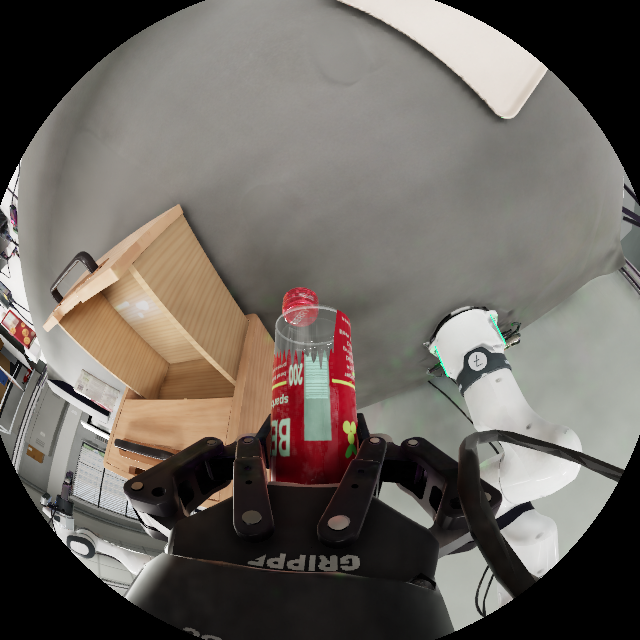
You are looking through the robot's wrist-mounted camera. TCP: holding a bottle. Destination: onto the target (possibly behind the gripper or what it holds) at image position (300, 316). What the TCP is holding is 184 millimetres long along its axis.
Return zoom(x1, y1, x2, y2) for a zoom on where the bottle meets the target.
zoom(240, 230, 430, 420)
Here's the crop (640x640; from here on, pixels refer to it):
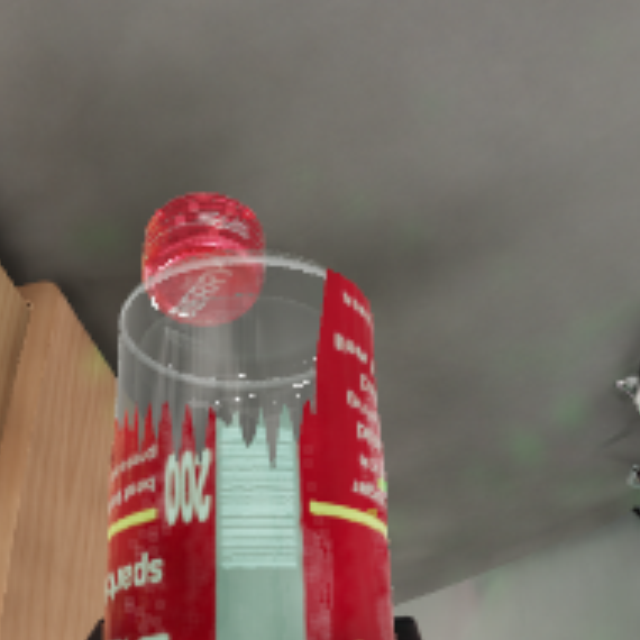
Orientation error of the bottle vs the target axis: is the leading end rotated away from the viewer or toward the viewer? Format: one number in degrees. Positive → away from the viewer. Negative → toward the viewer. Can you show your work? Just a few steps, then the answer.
If it were straight, the bottle would be seen about 47° from end-on
It's seen about 58° from end-on
Its rear end leans 58 - 47 = 11° away from the viewer, so its leading end points toward the viewer
=> -11
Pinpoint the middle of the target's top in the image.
(202, 290)
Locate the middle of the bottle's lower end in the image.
(245, 313)
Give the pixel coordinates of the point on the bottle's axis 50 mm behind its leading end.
(246, 537)
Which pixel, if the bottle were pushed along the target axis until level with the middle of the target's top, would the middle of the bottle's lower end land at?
(244, 291)
